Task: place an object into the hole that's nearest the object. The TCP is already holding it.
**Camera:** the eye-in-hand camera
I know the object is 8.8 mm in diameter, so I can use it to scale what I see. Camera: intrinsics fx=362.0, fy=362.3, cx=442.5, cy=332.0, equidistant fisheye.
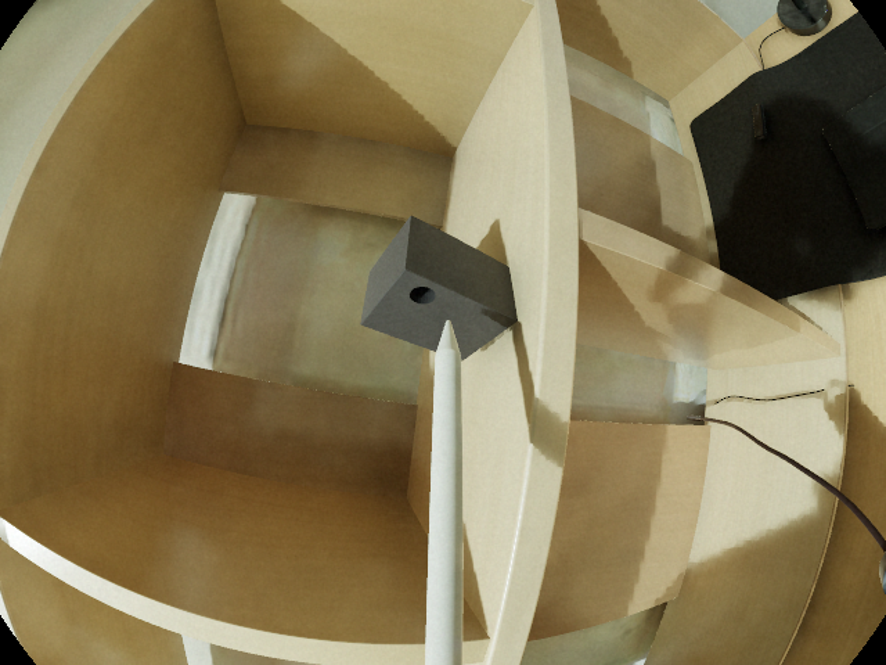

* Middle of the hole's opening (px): (422, 295)
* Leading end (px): (448, 321)
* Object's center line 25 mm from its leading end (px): (447, 375)
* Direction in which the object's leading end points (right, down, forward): [0.02, -0.74, 0.67]
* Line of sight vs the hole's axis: 49°
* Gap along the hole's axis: 14 mm
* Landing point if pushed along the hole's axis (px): (448, 293)
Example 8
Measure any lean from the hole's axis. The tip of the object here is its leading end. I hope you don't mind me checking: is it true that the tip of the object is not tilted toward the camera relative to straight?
Yes
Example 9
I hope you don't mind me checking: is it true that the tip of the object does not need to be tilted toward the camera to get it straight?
No
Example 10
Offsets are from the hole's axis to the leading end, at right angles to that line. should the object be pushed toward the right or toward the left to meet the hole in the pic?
toward the left
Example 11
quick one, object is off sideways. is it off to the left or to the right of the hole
to the right
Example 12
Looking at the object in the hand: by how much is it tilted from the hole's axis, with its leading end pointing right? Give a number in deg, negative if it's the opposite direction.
1
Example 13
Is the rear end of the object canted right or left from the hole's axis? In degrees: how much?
1° left
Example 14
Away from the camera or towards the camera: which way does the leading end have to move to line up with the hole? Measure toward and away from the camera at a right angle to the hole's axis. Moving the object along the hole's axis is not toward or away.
Away
